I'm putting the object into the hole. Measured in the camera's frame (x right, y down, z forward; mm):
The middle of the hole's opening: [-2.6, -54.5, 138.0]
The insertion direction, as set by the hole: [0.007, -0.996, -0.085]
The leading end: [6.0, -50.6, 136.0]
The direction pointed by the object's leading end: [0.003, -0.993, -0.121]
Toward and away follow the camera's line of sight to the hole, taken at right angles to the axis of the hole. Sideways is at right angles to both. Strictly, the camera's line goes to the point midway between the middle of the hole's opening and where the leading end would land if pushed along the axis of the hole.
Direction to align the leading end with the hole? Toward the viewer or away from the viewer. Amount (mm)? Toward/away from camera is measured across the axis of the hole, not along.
Away, 2.3 mm
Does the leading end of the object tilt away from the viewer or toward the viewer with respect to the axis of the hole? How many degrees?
Toward, 2°
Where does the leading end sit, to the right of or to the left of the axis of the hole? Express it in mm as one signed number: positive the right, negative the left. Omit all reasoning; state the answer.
+8.6
